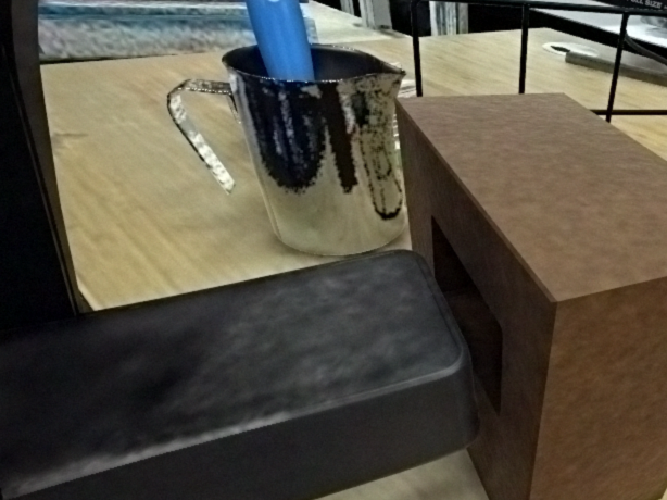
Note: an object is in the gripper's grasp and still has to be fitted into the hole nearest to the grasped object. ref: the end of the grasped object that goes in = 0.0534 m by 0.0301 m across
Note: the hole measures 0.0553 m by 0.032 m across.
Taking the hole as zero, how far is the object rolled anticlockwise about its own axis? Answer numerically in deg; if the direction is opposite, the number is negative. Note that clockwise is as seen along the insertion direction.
0.6
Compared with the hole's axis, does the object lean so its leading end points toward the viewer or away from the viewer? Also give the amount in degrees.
toward, 3.9°
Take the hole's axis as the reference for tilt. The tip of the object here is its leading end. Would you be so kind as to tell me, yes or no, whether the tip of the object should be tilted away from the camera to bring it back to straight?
Yes
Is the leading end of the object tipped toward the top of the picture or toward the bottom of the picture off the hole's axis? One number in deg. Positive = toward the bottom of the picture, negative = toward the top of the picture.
-1.2
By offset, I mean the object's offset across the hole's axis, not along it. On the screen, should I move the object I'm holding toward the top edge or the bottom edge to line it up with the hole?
top
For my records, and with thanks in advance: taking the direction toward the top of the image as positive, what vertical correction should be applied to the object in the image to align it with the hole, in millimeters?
+6.8 mm
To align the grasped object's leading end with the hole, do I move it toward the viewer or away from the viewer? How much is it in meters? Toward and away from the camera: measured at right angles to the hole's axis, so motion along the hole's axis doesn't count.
away, 0.0023 m
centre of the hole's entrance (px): (462, 309)
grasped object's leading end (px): (454, 337)
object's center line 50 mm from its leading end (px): (244, 392)
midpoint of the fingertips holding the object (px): (42, 442)
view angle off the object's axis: 81.6°
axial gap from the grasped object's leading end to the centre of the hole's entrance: 0.0046 m
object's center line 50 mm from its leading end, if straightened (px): (238, 389)
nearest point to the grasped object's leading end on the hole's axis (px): (446, 313)
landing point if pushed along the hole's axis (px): (470, 333)
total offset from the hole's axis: 0.0072 m
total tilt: 4.1°
